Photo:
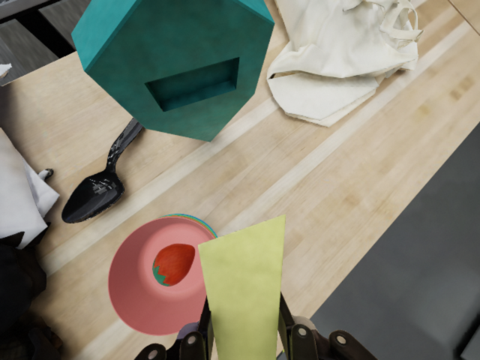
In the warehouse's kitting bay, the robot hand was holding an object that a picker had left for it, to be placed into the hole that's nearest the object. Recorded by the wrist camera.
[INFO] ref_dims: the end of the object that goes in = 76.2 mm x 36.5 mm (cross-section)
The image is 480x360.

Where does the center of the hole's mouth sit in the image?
(198, 87)
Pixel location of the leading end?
(242, 229)
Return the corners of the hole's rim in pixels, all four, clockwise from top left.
(143, 83), (239, 56), (236, 89), (163, 112)
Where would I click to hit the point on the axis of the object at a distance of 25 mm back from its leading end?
(251, 258)
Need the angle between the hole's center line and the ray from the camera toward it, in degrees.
52
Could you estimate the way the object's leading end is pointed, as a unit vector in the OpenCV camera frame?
[-0.32, -0.89, 0.32]
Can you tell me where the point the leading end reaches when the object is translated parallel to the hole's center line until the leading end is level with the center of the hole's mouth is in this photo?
(190, 102)
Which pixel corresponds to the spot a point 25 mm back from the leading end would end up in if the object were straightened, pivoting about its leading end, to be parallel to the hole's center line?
(253, 255)
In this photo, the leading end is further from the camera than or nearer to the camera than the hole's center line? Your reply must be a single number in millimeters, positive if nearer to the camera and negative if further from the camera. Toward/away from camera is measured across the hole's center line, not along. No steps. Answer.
-16
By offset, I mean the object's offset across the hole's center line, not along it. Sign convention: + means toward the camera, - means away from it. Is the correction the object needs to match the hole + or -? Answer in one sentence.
The correction is +.
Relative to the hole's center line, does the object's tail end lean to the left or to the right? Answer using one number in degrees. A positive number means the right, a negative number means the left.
-4
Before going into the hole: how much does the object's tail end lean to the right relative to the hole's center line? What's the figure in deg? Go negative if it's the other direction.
-4
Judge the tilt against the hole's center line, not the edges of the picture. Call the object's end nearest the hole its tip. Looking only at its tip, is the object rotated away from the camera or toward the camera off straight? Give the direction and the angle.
Away from the camera, 14°
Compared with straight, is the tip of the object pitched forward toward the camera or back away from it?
The tip is pitched back away from the camera.
